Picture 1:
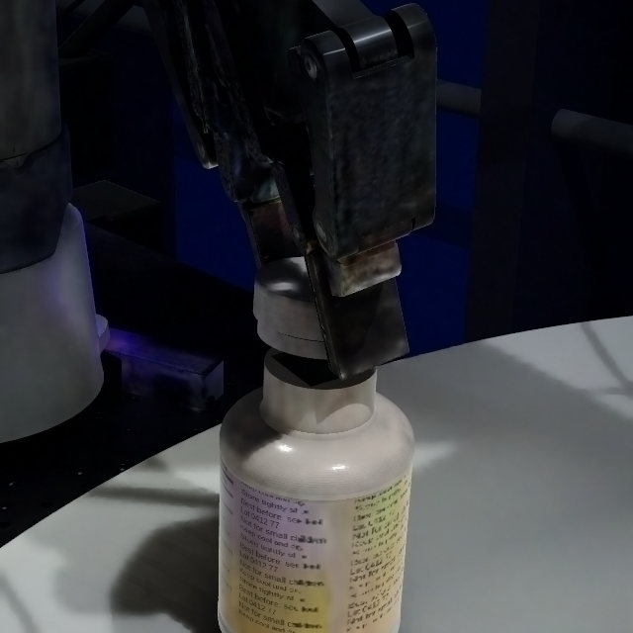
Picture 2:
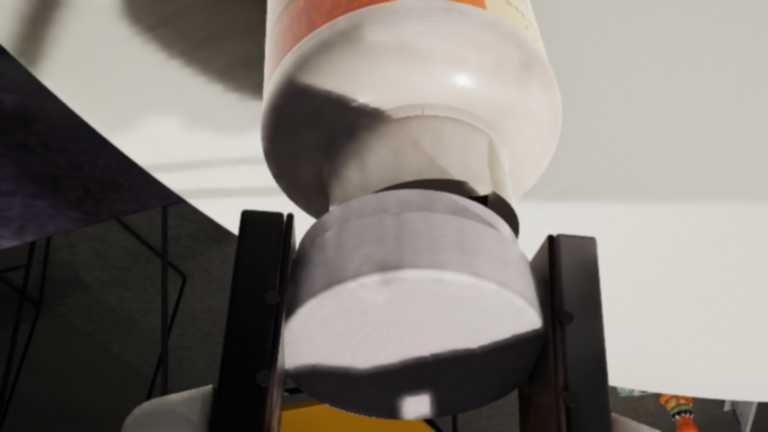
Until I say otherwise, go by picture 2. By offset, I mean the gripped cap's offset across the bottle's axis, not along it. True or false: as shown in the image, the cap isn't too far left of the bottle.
False
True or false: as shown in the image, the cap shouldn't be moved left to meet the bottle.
True
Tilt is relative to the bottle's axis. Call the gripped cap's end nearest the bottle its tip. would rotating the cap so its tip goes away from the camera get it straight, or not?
no
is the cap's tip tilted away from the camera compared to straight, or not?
yes
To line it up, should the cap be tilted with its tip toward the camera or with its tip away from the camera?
Tilt it 4° with its tip toward the camera.
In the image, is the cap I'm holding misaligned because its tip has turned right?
Yes
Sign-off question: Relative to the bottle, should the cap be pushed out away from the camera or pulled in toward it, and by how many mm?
Out away from the camera, 2.3 mm
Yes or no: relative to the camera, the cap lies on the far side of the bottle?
No
